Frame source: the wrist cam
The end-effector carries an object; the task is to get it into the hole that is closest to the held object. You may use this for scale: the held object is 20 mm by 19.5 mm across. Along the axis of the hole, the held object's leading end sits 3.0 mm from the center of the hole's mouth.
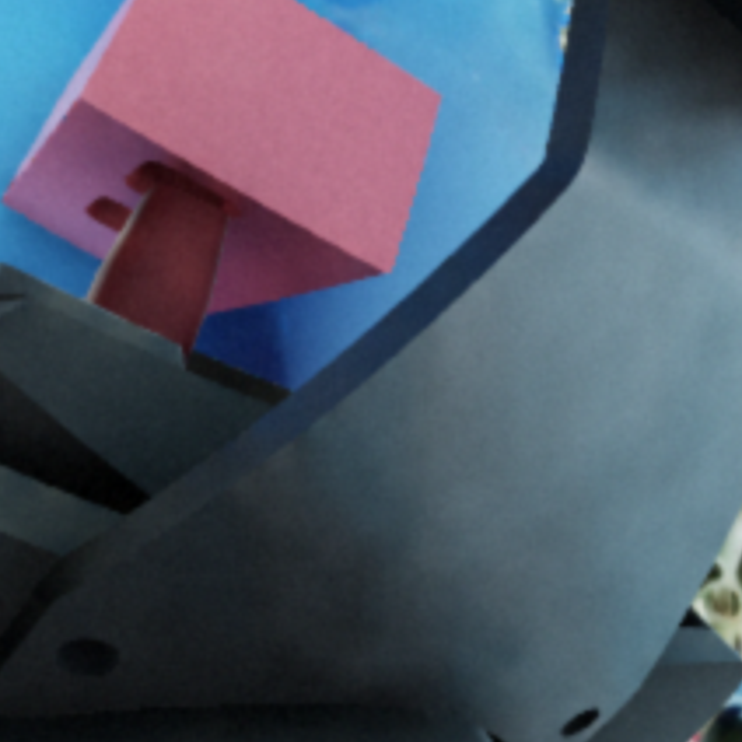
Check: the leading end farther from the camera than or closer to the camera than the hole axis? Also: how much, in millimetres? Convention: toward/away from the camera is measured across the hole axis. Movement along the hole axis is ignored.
2.6 mm closer

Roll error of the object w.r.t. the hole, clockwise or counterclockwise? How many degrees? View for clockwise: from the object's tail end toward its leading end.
4° counterclockwise

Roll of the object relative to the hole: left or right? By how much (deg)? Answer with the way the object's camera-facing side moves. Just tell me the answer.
4° left

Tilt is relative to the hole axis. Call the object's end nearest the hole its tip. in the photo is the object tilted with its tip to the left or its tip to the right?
left

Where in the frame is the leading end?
[184, 208]

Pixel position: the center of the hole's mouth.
[180, 196]

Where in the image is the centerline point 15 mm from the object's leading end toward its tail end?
[156, 276]

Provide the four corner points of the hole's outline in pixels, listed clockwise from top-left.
[118, 182], [152, 155], [249, 211], [205, 231]

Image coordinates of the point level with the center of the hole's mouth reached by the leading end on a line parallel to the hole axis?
[190, 195]

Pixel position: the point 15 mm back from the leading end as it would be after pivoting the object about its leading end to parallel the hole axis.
[153, 275]
